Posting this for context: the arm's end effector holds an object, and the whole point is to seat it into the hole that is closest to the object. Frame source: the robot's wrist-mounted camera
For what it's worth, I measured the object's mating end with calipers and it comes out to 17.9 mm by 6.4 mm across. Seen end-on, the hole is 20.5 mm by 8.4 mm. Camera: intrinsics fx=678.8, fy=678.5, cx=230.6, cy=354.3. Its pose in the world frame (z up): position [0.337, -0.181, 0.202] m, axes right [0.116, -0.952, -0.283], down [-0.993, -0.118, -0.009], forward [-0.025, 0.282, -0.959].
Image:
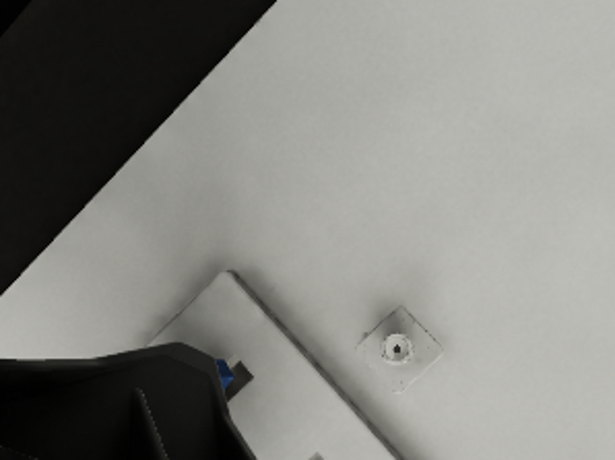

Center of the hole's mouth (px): (219,389)
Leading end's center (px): (212,389)
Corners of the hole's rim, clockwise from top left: (185,402), (235,354), (254,376), (203,424)
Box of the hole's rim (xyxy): [185, 354, 254, 424]
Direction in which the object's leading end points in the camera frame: [0.70, 0.02, 0.71]
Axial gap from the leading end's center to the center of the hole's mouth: 5 mm
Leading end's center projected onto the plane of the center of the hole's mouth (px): (218,388)
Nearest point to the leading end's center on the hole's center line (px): (214,390)
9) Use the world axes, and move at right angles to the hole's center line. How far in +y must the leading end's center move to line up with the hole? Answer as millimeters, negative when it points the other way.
0
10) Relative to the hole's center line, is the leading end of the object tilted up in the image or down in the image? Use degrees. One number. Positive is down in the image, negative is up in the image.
4
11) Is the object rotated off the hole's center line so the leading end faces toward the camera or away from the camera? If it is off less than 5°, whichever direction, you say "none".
Toward
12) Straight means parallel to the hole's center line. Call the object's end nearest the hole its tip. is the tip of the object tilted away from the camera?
no
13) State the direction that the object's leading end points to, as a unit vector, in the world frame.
[0.05, -0.47, -0.88]
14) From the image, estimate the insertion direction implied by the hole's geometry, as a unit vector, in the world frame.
[0.00, 0.00, -1.00]
